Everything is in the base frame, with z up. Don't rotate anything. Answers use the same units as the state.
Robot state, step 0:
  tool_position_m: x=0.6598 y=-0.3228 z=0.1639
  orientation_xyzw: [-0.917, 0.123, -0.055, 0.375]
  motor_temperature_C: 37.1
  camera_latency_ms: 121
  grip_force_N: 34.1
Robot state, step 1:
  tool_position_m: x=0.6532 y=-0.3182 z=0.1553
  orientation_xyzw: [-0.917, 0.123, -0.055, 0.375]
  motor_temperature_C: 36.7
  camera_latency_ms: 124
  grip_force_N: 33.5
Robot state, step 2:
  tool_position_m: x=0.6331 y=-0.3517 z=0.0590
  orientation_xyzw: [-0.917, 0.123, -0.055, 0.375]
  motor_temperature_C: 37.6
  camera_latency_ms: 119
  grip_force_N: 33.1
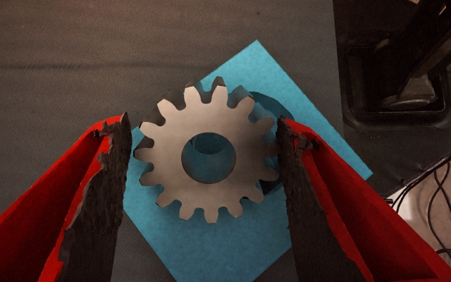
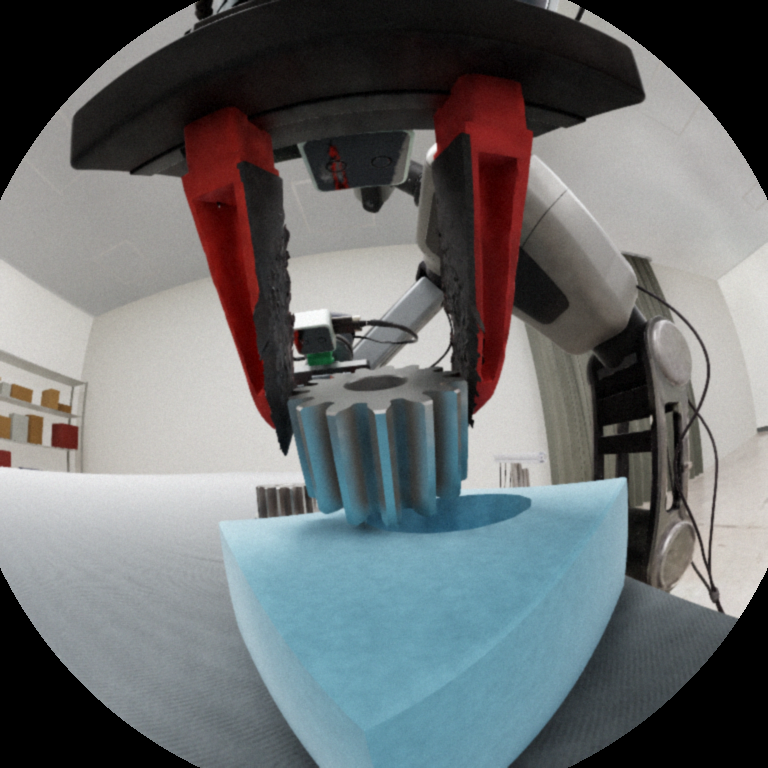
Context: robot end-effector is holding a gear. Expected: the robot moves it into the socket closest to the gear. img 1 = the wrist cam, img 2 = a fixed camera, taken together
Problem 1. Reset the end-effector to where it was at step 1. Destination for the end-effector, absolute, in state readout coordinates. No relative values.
x=0.6532 y=-0.3182 z=0.1553

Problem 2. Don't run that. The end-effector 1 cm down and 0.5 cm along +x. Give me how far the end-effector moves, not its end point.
x=0.0050 y=0.0000 z=-0.0100
